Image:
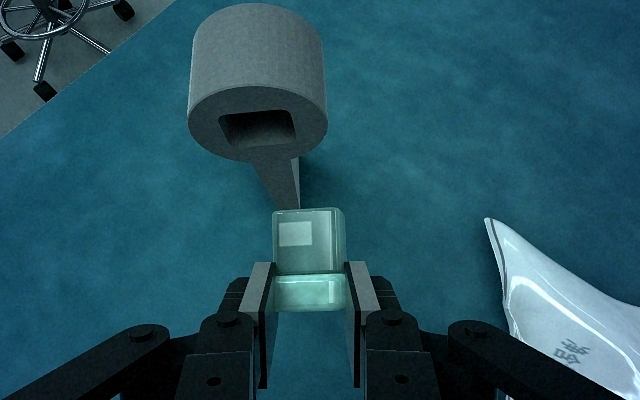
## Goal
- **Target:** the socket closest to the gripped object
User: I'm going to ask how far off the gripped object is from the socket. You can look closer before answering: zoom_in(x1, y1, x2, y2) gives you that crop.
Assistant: zoom_in(160, 80, 450, 370)
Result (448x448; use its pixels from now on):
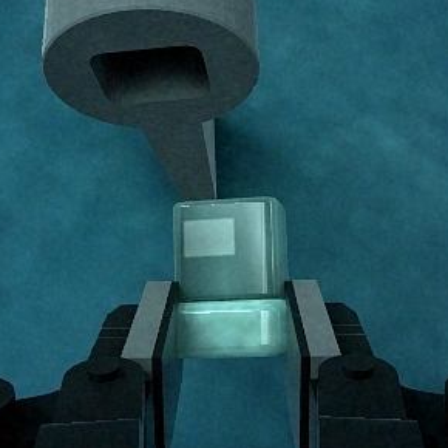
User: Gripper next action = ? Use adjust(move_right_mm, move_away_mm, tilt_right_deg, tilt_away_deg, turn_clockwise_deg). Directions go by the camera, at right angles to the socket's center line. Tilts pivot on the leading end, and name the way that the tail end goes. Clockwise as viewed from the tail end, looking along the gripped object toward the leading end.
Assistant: adjust(-17.0, -2.0, 0, -14, 5)
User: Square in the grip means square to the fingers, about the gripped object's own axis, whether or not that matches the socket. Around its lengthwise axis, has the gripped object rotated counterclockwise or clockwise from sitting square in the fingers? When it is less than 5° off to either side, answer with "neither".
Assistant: Counterclockwise
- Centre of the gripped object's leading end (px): (230, 205)
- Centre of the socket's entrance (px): (152, 76)
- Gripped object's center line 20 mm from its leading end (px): (233, 297)
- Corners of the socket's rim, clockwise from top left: (84, 54), (199, 43), (213, 96), (110, 105)
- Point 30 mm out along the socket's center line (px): (151, 194)
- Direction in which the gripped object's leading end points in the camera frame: [-0.04, -0.98, 0.19]
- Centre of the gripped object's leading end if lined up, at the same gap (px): (151, 203)
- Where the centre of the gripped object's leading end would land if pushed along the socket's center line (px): (225, 80)
